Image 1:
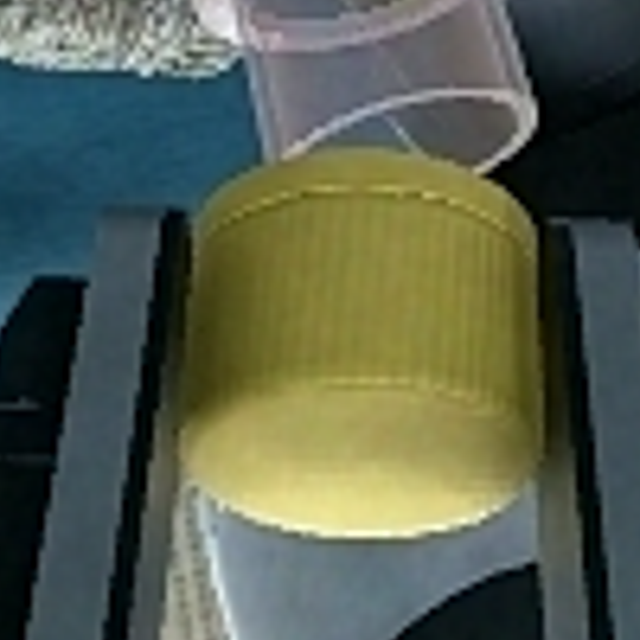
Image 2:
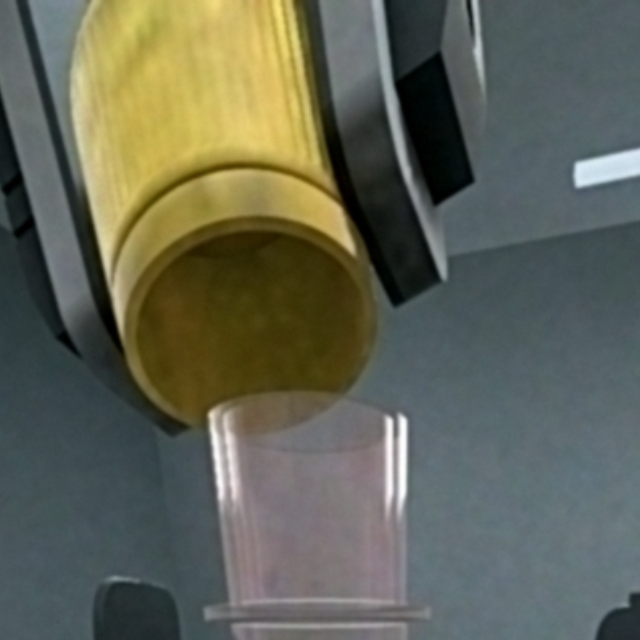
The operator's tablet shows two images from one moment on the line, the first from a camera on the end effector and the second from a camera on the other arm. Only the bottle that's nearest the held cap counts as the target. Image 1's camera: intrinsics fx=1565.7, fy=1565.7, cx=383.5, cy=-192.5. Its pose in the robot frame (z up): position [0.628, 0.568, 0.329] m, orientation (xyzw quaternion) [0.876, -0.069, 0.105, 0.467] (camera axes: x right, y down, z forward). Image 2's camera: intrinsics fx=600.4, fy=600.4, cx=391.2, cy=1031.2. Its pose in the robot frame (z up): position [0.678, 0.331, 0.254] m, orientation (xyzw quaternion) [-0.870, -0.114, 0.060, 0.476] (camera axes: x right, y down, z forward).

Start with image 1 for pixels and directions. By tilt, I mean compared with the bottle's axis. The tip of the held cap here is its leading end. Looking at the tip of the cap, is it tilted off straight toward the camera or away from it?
Away
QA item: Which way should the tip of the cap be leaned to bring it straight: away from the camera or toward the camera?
The tip should be leaned 14° toward the camera.
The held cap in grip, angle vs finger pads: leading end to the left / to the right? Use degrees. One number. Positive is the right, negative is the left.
0
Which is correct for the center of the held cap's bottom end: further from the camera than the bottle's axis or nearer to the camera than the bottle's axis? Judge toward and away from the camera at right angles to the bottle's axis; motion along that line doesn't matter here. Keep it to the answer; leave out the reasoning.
Further
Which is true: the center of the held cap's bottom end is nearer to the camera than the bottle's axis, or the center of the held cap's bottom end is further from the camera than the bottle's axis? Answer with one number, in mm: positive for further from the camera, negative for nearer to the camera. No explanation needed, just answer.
2
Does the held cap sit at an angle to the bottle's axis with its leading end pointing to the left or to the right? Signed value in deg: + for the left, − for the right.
-14
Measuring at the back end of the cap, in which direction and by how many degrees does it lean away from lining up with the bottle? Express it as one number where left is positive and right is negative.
+14°
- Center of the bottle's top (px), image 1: (406, 152)
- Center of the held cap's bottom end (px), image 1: (365, 245)
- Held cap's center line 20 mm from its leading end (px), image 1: (358, 467)
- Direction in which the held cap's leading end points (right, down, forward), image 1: [0.02, -0.69, 0.72]
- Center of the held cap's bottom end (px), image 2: (254, 347)
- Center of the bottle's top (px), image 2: (308, 425)
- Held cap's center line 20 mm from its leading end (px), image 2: (210, 123)
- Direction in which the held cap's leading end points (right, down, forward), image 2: [0.19, 0.94, 0.28]
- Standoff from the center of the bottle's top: 7 mm
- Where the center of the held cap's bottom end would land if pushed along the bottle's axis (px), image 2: (260, 423)
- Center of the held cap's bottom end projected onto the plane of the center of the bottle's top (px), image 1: (347, 176)
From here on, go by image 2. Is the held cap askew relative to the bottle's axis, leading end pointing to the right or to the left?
Right
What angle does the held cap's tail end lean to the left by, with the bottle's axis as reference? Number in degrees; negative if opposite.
9
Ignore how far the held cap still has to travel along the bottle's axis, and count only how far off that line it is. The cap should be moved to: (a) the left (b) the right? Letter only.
b
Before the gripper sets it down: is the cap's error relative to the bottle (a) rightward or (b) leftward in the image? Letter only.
b
